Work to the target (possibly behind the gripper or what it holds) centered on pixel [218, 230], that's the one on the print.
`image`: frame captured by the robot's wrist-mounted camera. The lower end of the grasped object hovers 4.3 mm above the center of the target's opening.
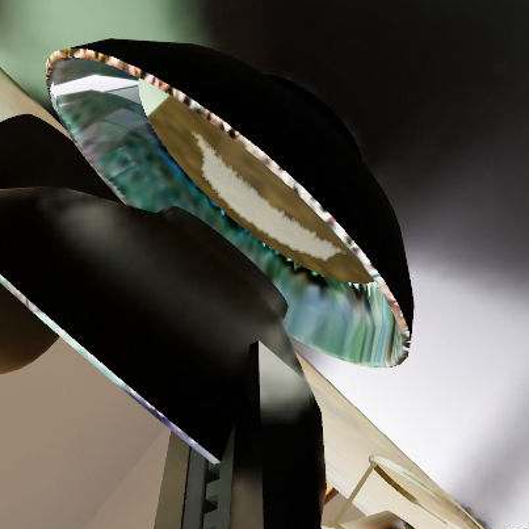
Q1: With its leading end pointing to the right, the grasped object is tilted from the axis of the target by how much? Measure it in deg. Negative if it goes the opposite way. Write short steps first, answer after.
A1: Leading end at (227, 259)
20 mm back along its center line: (156, 341)
If it were straight, that would be at (158, 343)
The difference has a component of 2.2 px to the left
At about 5.59 px/mm, that's 2.2 / 5.59 = 0.4 mm
Its back end leans asin(0.4 / 20) = 1° that way, so its leading end points to the right
So: +1

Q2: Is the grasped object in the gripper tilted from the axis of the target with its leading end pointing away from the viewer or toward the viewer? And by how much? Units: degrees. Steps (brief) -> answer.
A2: If it were straight, the grasped object would be seen about 76° from end-on
It's seen about 80° from end-on
Its back end leans 80 - 76 = 4° away from the viewer, so its leading end points toward the viewer
So: 4 degrees toward

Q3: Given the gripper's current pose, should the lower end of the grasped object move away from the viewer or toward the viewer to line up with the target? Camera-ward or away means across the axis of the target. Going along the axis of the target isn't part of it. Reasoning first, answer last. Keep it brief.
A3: Leading end at (227, 259), target at (218, 230)
Gap along the axis ≈ 4.3 mm
Pushed straight in, it lands at (242, 241)
Its miss has a component of 6.3 px toward the viewer
Scale that way ≈ 1.42 px/mm
Offset = 6.3 / 1.42 = 4.4 mm
So: away

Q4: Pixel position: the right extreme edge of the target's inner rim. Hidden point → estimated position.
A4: (377, 364)

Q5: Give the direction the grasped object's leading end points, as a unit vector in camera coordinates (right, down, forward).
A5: [0.64, -0.75, 0.16]

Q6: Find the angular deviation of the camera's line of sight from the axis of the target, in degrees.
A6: 75

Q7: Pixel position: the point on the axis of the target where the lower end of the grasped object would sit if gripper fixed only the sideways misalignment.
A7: (204, 247)
